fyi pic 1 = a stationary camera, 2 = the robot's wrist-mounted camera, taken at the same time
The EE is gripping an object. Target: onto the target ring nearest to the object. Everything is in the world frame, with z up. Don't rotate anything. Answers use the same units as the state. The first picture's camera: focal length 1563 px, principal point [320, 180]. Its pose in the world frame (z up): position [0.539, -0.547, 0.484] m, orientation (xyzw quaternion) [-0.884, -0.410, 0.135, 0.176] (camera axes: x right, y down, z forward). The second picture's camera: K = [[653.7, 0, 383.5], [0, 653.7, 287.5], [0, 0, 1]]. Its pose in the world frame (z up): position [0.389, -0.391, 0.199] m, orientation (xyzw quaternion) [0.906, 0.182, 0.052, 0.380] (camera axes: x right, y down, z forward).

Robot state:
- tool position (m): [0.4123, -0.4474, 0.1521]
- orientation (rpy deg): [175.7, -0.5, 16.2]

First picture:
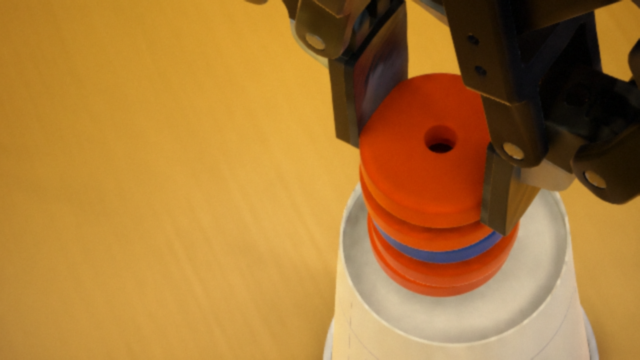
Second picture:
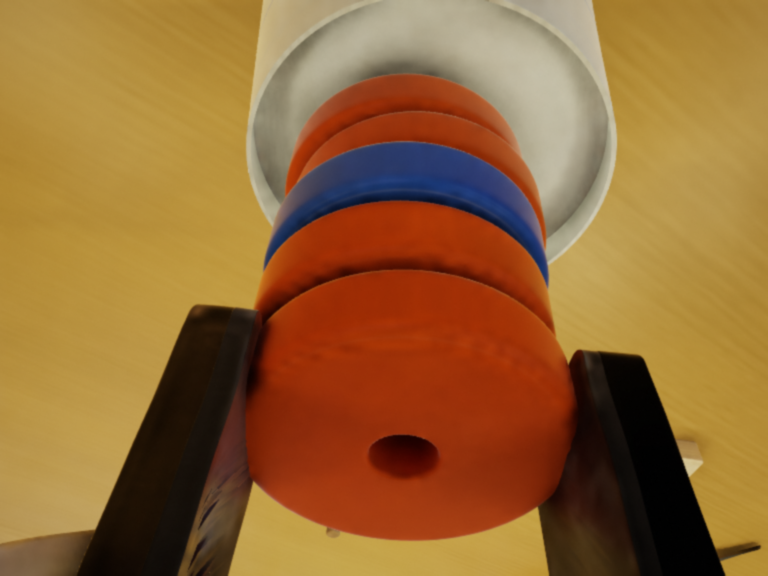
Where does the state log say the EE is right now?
[0.4123, -0.4474, 0.1521]
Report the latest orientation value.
[175.7, -0.5, 16.2]
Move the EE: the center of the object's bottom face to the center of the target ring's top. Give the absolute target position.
[0.4118, -0.4479, 0.1493]
